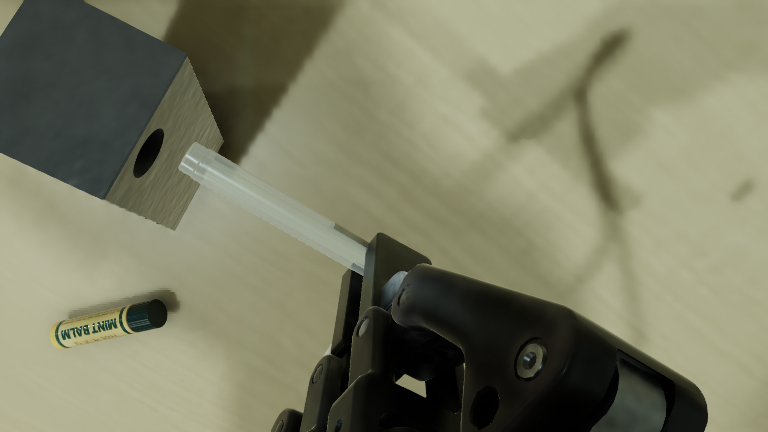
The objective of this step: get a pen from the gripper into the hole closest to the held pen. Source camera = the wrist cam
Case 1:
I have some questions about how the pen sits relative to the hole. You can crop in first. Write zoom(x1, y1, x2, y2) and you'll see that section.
zoom(40, 0, 290, 250)
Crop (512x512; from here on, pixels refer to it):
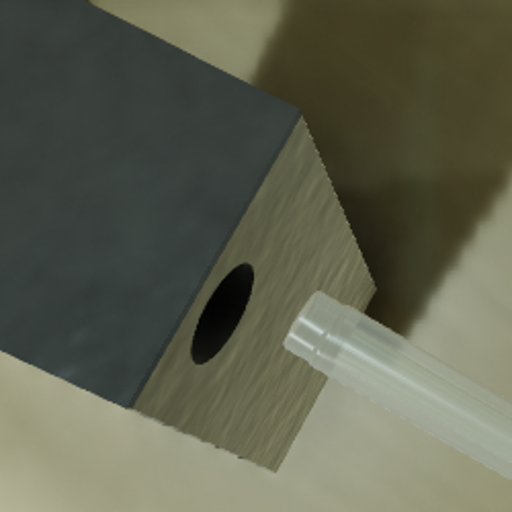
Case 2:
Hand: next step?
Swing the pen's back end 5° up in the image and 9° toward the camera, pivoting on its leading end. Shift the pen 4.2 mm down in the image and 2.6 mm away from the camera. Then push it straight in.
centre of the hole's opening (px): (223, 314)
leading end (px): (300, 318)
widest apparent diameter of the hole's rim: 113 px
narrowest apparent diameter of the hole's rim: 37 px
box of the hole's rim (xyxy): [191, 263, 253, 364]
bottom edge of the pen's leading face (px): (282, 346)
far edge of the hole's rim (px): (239, 321)
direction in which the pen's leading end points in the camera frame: [-0.82, -0.50, -0.26]
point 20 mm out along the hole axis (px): (353, 376)
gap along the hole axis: 10.4 mm
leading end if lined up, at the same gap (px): (291, 346)
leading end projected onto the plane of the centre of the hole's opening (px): (231, 285)
